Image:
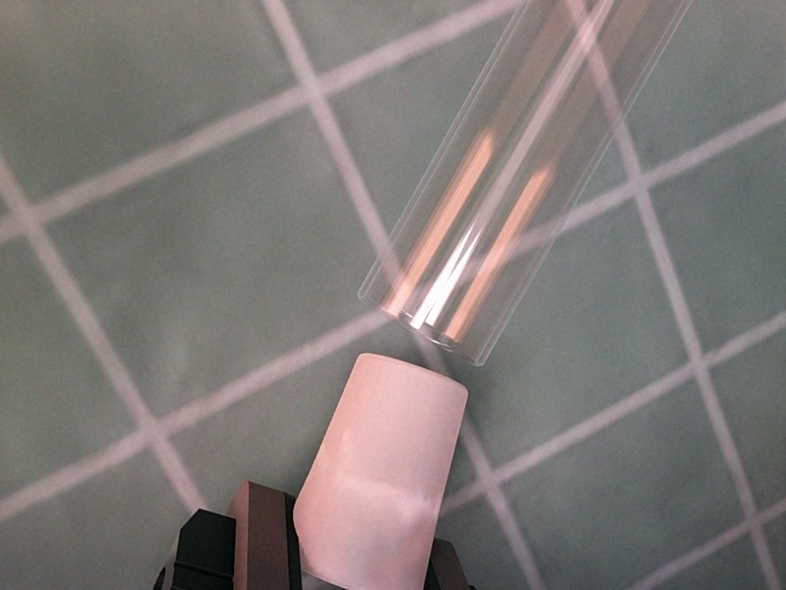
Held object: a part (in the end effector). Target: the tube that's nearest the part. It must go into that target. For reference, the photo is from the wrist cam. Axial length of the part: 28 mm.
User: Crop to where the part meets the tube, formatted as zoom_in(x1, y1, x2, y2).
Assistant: zoom_in(220, 200, 610, 590)
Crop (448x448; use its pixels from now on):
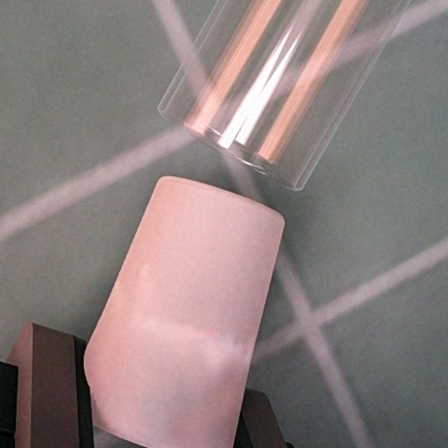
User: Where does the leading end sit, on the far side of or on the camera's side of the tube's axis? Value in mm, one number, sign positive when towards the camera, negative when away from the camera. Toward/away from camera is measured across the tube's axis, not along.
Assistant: 0.2
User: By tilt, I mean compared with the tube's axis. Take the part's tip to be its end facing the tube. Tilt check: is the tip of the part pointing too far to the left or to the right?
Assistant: left
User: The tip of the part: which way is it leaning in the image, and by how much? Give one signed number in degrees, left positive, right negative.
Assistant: 11°
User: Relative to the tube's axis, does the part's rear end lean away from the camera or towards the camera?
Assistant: towards
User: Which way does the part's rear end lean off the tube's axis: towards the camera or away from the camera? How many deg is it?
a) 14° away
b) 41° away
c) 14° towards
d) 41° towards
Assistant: c
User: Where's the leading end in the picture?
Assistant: (222, 196)
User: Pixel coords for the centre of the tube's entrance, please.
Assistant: (228, 149)
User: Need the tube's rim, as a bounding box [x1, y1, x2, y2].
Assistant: [163, 112, 294, 188]
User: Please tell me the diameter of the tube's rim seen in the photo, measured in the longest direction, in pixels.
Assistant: 151 px
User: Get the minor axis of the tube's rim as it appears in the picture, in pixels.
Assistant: 12 px
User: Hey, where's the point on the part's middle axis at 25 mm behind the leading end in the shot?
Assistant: (153, 404)
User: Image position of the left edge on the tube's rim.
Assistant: (162, 112)
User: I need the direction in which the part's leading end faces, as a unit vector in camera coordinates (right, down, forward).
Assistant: [0.32, -0.93, 0.20]
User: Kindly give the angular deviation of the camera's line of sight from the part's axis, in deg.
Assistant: 84°
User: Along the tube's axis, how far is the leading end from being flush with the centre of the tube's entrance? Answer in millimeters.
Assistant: 5.2 mm
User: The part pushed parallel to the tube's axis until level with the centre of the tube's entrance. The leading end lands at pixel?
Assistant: (244, 158)
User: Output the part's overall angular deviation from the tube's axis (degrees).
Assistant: 18°
